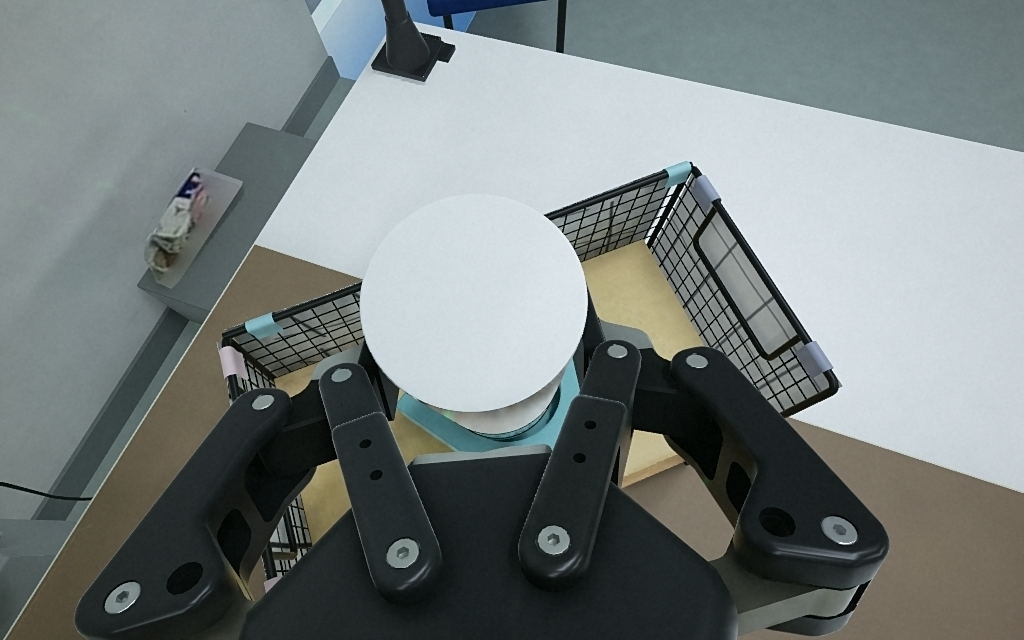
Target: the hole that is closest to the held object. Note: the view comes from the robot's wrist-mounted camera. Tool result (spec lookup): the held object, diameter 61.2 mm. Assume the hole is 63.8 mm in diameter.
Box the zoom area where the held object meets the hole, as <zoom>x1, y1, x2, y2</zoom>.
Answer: <zoom>260, 0, 800, 540</zoom>
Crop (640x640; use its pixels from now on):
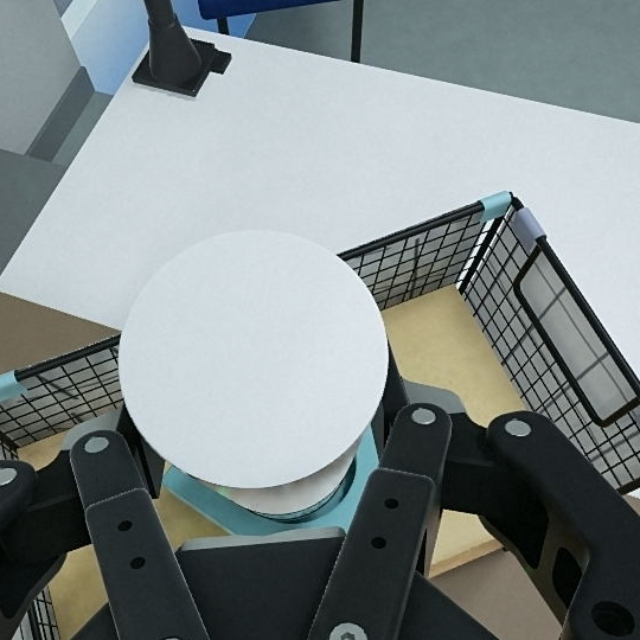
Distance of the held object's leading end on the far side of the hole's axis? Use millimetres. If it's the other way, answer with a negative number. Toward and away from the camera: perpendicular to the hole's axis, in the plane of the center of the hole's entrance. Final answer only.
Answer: 0
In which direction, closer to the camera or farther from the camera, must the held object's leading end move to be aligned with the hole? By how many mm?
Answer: 0 mm
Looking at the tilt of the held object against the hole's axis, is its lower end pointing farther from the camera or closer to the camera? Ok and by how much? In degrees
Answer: 9° farther
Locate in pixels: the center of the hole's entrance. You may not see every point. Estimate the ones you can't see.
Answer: [292, 459]
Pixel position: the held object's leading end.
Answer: [283, 456]
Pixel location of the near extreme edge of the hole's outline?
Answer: [306, 522]
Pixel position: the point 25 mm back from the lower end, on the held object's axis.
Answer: [281, 449]
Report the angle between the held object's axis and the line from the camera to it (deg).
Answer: 7
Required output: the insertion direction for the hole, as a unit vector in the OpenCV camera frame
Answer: [0.04, 0.38, 0.92]
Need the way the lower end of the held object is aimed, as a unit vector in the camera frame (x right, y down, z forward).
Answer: [0.01, 0.24, 0.97]
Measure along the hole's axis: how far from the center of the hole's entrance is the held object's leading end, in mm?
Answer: 11 mm
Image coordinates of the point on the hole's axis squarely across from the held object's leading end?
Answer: [291, 453]
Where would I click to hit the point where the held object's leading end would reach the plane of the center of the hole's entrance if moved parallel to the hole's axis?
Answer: [285, 461]
